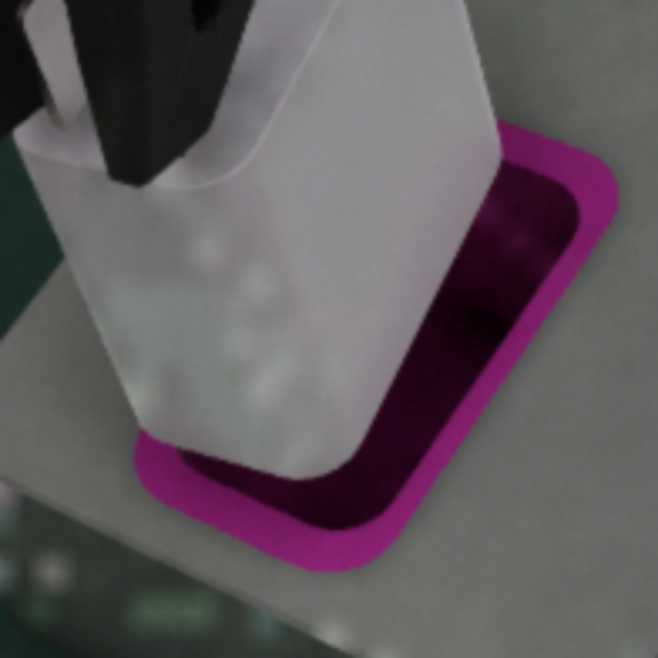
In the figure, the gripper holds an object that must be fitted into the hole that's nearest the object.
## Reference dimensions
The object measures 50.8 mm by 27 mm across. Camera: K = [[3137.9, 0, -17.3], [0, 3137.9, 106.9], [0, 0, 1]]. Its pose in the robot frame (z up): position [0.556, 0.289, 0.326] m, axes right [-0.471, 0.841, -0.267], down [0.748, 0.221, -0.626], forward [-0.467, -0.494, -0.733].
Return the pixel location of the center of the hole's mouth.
[377, 322]

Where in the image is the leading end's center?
[320, 276]

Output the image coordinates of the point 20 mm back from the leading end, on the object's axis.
[282, 166]

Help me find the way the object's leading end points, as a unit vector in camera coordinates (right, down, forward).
[0.28, 0.63, 0.73]

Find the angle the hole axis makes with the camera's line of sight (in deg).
37

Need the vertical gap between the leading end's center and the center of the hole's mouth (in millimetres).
7.2

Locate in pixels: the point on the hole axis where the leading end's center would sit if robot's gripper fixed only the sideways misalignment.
[366, 285]

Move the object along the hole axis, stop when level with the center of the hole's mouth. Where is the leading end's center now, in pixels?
[332, 314]

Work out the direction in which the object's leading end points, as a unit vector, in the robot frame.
[0.00, 0.02, -1.00]

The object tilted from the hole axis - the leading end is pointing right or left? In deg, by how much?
1° right

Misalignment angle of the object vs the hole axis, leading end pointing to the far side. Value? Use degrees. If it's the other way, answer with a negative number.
-1

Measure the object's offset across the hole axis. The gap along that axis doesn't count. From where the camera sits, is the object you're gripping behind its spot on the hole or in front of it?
Behind

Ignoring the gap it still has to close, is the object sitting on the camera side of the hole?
No

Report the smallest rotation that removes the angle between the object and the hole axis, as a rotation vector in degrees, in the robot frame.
[-1, 0, 0]

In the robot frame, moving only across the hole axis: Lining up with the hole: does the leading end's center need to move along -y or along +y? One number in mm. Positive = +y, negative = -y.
5.4

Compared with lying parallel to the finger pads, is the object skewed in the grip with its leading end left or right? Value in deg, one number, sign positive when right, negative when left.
2

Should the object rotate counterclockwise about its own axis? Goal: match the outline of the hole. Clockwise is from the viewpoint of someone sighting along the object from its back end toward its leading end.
no

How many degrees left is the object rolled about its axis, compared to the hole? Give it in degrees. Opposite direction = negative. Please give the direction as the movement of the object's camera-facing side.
-8

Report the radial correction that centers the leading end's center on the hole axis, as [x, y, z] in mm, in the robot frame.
[-0.5, 5.4, 0.0]
